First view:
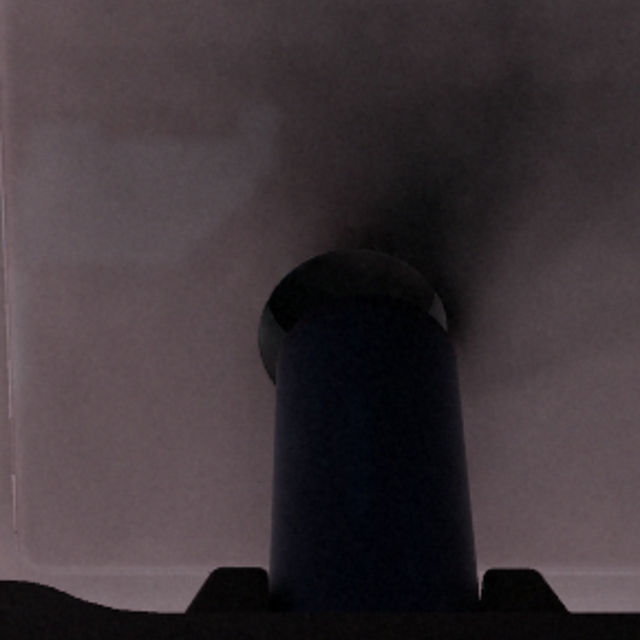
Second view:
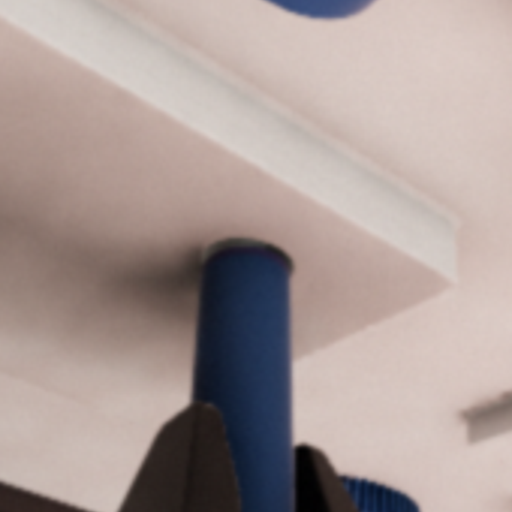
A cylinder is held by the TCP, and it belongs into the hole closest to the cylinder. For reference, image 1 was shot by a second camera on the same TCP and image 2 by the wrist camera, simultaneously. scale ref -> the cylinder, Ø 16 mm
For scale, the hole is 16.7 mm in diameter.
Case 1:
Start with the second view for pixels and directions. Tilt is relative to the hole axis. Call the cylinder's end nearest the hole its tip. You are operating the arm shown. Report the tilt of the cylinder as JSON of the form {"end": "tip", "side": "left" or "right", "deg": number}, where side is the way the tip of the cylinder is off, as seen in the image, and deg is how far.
{"end": "tip", "side": "left", "deg": 5.7}
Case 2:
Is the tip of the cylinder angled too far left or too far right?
Too far left
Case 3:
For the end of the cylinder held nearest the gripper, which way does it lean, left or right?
right
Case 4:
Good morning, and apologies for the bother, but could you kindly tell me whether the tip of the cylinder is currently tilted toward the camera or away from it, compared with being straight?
Away
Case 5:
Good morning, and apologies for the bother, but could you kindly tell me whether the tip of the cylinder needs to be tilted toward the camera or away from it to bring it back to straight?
Toward
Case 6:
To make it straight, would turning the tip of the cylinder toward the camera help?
Yes
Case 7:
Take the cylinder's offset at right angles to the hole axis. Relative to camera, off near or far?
Near
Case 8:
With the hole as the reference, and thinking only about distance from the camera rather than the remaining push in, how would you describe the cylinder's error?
Closer to the camera than the target
